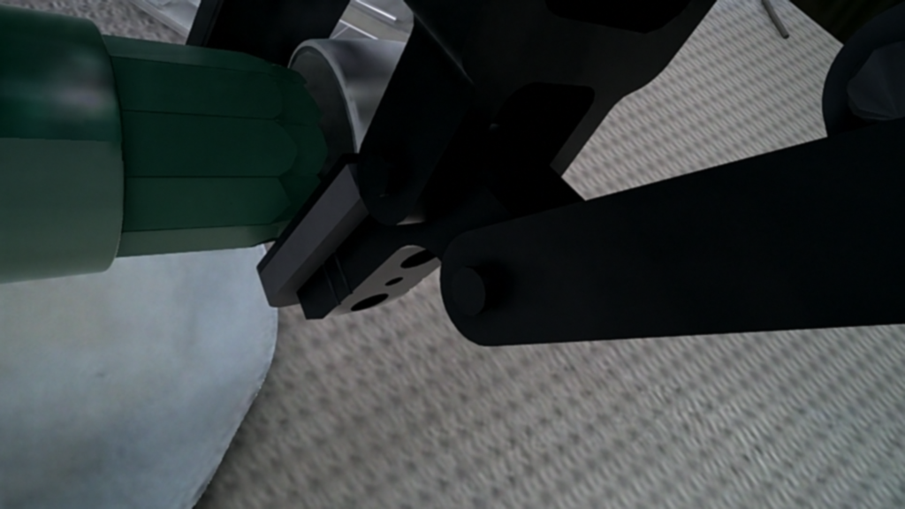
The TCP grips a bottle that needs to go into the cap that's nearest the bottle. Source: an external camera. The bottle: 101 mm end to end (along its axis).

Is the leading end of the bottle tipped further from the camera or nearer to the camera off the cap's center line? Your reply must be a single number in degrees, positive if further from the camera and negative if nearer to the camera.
8.6
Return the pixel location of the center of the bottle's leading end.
(288, 153)
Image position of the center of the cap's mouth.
(318, 149)
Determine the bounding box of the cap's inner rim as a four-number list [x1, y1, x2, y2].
[285, 52, 357, 238]
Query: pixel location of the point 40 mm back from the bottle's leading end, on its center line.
(23, 147)
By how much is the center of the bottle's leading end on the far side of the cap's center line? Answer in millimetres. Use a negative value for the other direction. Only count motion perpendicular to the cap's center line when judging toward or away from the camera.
0.2
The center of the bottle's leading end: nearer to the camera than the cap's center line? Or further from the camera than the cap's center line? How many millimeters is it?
further, 0.2 mm
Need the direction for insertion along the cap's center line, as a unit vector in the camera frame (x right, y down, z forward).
[0.84, -0.21, 0.50]
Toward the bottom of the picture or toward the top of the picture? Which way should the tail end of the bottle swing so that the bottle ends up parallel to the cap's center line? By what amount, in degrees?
down, 8.1°
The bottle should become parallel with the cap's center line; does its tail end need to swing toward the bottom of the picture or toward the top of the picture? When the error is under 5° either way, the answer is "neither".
down
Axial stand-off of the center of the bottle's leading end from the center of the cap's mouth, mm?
5.7 mm
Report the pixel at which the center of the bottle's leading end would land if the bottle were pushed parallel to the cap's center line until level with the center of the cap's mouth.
(318, 150)
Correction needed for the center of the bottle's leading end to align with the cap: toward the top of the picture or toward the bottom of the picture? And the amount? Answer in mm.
up, 0.1 mm
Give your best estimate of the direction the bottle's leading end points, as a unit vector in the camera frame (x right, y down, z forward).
[0.76, -0.08, 0.64]
